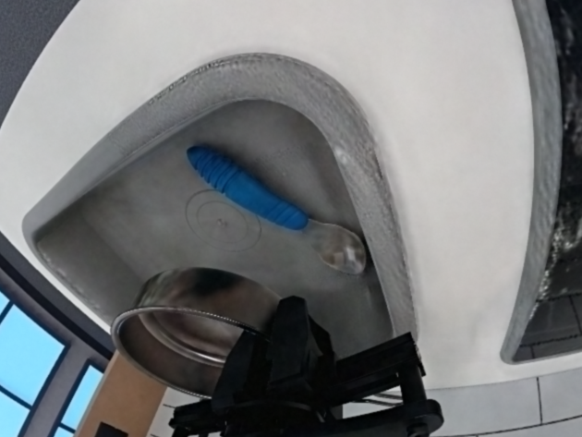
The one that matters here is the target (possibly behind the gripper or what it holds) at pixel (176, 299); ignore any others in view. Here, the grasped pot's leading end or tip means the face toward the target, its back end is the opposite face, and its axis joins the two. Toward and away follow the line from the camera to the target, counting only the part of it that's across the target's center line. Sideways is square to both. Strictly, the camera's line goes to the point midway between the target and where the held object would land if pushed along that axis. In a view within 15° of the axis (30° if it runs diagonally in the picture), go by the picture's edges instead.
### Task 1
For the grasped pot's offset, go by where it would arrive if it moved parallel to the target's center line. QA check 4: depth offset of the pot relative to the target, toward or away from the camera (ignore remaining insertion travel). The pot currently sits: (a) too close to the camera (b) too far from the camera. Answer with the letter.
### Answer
a
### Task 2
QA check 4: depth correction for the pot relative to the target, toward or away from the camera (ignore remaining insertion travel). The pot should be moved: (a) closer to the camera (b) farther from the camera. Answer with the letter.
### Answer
b
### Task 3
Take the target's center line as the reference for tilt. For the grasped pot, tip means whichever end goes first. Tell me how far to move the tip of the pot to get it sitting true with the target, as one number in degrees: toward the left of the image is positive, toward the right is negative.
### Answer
-5.2°
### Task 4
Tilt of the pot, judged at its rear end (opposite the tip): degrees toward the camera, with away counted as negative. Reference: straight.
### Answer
6.3°
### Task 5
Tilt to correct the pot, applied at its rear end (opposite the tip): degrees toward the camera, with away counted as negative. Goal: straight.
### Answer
-6.3°
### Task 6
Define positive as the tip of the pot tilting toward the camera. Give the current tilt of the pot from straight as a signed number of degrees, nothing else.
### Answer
-6.3
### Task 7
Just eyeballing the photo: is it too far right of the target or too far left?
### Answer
It's too far right.
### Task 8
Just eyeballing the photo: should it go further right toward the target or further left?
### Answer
It should go further left.
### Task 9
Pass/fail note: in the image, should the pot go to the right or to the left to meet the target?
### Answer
To the left
